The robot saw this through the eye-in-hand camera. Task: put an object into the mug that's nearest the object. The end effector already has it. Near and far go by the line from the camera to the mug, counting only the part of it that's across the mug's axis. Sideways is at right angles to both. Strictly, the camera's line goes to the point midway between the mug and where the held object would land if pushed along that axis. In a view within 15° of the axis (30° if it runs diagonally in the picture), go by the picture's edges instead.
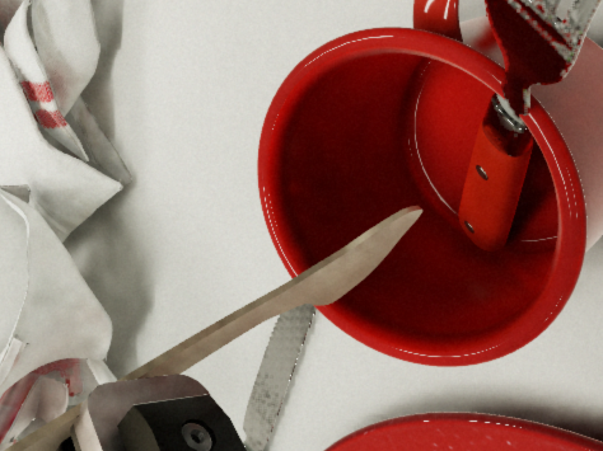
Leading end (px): [400, 235]
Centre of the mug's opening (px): [396, 206]
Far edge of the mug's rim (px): [295, 267]
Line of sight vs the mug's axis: 34°
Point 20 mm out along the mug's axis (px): [355, 229]
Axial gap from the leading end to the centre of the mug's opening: 3.2 mm
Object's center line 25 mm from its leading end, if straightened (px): [348, 267]
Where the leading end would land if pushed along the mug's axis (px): [406, 231]
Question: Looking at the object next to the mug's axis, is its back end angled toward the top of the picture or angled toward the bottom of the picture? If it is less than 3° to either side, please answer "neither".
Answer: neither
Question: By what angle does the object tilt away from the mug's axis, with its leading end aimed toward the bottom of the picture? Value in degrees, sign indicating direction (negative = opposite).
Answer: 1
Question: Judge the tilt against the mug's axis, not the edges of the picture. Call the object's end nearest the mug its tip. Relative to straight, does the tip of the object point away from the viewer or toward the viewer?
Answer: away
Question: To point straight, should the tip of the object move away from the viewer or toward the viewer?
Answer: toward
